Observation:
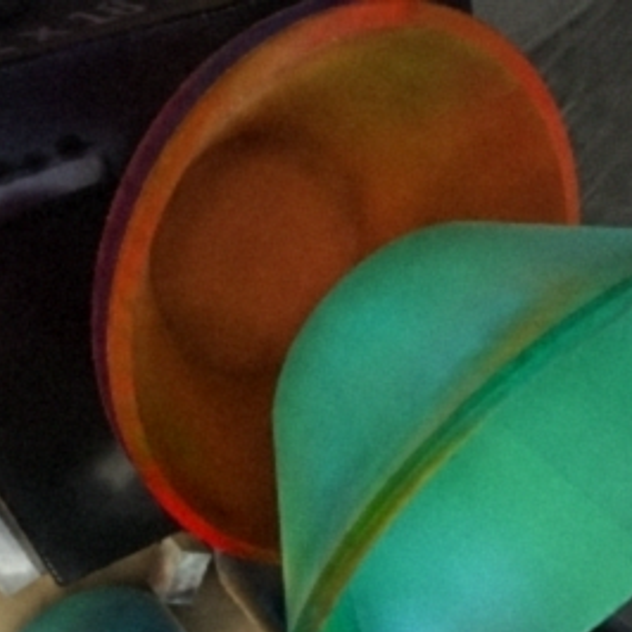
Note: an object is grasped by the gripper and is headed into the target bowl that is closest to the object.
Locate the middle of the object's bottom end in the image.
[399, 360]
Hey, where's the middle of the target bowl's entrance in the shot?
[378, 333]
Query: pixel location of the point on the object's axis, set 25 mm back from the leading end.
[470, 434]
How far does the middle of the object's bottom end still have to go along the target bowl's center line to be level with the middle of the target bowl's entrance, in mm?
10.1 mm
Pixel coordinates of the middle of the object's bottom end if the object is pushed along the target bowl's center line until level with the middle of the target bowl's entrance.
[373, 343]
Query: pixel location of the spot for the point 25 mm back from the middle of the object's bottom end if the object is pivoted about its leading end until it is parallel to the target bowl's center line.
[475, 407]
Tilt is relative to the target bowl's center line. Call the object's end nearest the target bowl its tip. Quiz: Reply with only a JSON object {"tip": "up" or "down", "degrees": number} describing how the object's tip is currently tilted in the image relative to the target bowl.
{"tip": "up", "degrees": 11.6}
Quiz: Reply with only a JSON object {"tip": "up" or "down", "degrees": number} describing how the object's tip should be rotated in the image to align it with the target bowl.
{"tip": "down", "degrees": 11.6}
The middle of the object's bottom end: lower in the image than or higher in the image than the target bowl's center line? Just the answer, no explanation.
Lower
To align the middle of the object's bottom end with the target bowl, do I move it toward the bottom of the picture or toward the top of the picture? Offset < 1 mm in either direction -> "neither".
Up
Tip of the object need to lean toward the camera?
No
